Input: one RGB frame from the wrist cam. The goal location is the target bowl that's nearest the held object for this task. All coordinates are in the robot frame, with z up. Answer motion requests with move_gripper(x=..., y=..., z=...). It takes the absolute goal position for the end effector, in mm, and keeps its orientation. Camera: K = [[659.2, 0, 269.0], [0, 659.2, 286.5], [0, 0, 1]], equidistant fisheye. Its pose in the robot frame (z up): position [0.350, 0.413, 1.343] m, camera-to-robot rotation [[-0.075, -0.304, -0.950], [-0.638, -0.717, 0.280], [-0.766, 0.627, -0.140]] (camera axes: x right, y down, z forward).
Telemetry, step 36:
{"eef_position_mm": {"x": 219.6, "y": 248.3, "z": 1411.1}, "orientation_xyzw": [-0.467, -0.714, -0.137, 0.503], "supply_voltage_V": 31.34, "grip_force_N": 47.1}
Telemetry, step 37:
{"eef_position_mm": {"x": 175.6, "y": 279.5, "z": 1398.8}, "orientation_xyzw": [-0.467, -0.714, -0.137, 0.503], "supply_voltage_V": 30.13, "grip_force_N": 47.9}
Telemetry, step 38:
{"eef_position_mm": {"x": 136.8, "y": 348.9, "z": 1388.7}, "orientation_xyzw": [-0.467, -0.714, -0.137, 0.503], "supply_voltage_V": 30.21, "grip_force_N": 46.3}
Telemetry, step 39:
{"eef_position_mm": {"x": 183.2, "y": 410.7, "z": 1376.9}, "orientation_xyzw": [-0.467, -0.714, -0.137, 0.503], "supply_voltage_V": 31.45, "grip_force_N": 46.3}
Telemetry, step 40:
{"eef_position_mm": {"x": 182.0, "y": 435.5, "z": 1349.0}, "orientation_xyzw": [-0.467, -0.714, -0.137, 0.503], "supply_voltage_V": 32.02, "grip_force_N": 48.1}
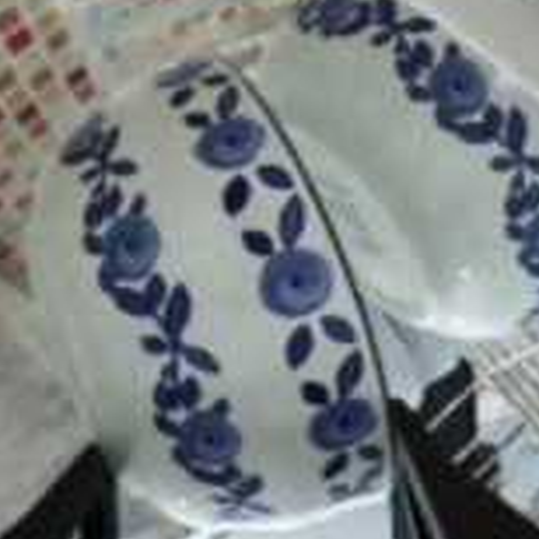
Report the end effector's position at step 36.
{"x": 219.6, "y": 248.3, "z": 1411.1}
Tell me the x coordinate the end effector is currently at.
182.0 mm
